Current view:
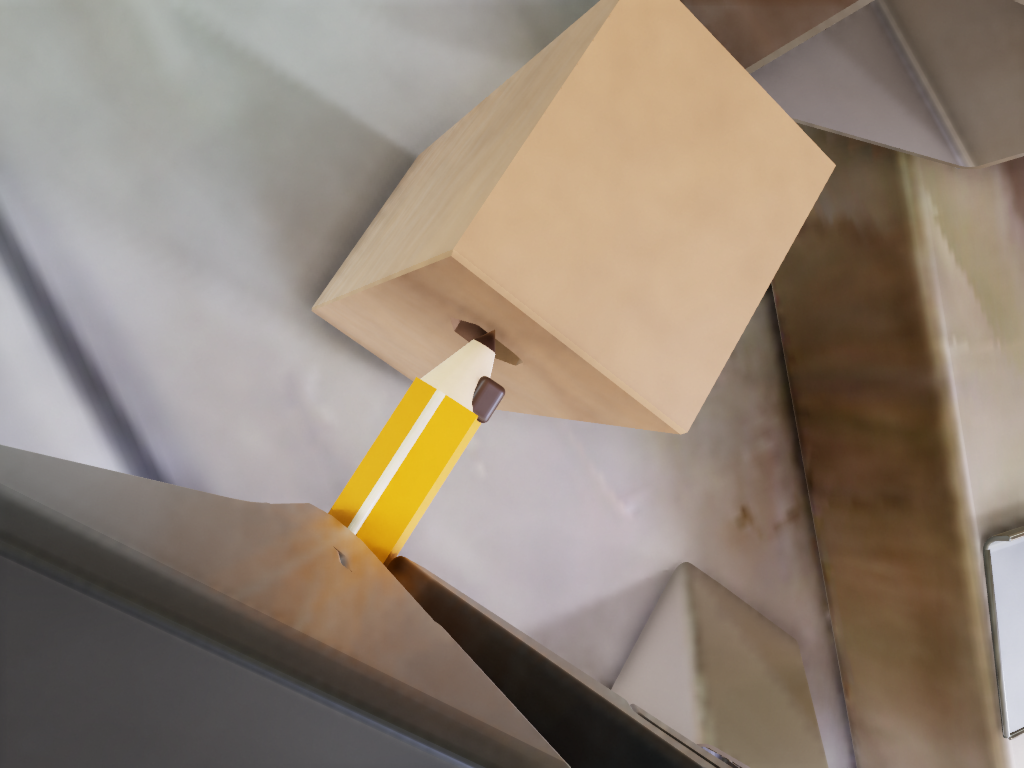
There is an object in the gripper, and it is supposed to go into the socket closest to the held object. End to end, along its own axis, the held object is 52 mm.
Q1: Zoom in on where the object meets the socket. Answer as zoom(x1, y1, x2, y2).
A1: zoom(230, 180, 660, 610)
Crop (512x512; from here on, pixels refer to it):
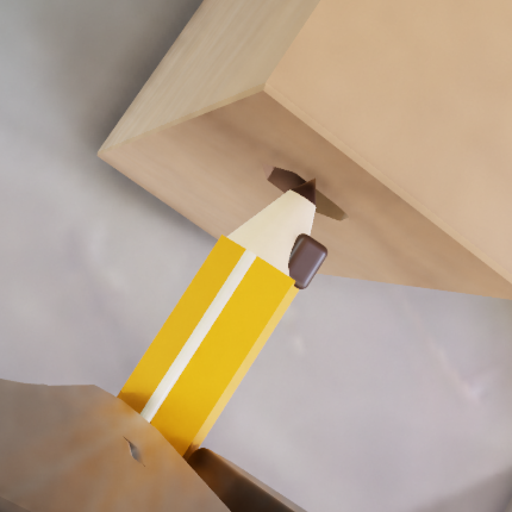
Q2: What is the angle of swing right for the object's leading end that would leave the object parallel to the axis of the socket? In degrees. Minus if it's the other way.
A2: 0
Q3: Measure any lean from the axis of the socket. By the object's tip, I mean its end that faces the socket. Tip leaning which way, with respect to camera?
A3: Toward the camera.
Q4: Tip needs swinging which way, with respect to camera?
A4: Away from the camera.
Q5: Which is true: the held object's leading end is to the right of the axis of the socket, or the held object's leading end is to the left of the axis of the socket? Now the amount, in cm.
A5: Right, 0.03 cm
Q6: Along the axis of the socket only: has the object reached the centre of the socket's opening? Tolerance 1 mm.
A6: Yes
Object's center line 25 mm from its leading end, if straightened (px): (180, 390)
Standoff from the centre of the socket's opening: 0.00 cm
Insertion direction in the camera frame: [0.52, -0.83, 0.21]
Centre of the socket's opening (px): (303, 192)
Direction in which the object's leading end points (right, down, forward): [0.53, -0.84, 0.09]
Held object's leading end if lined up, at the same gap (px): (302, 193)
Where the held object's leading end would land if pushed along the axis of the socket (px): (315, 177)
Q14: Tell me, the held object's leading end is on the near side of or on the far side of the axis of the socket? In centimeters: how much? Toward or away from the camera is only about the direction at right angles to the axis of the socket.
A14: Near side, 0.87 cm
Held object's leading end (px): (315, 177)
